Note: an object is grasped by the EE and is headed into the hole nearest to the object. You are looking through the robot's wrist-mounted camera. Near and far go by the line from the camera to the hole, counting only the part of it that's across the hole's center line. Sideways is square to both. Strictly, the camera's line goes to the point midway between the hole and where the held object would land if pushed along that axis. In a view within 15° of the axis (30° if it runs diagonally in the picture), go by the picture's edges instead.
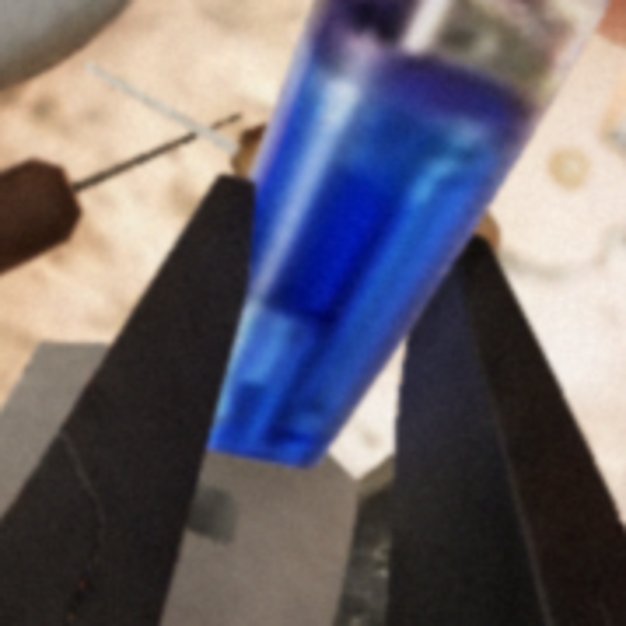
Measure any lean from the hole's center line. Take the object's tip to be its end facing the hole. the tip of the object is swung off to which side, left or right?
right
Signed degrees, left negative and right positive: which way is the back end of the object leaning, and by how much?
-4°
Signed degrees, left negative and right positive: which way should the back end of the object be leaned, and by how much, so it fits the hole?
+4°
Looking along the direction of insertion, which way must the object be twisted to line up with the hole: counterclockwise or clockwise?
clockwise
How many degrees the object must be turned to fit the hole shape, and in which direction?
11° clockwise
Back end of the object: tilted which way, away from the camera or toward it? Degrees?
Toward the camera, 5°
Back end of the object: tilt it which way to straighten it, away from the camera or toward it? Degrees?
Away from the camera, 5°
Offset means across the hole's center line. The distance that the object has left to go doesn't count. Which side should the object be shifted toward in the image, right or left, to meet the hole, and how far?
Left, 3.2 mm
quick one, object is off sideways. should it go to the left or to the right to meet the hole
to the left
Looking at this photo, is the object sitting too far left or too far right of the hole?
It's sitting too far right.
